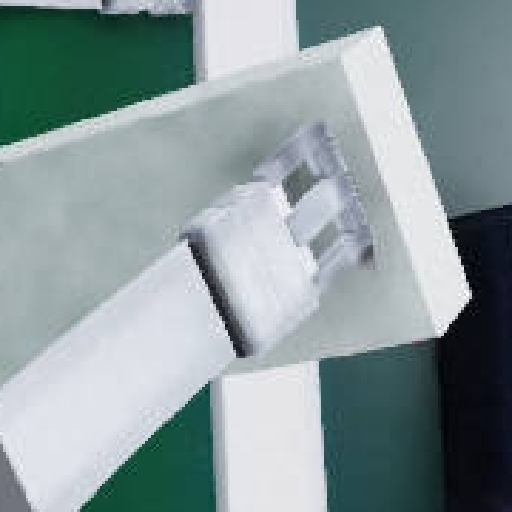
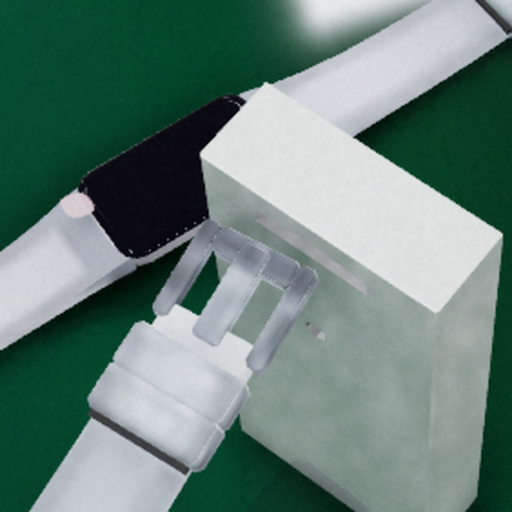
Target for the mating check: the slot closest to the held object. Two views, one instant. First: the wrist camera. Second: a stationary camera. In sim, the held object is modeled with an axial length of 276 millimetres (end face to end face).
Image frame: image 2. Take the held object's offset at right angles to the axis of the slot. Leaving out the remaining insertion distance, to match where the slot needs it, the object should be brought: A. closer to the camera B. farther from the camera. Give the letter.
B
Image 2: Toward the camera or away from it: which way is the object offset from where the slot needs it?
Toward
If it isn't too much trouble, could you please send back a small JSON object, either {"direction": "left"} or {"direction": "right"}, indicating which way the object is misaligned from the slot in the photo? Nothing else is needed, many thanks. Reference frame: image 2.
{"direction": "left"}
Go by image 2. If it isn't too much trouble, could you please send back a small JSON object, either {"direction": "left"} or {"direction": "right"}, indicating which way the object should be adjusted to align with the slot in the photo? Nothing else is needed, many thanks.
{"direction": "right"}
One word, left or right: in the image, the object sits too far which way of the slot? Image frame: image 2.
left
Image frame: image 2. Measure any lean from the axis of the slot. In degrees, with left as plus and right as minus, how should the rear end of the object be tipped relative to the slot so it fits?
+8°
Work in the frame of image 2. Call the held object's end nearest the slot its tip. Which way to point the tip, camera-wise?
Away from the camera.
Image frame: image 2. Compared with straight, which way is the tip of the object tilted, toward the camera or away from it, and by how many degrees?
Toward the camera, 10°
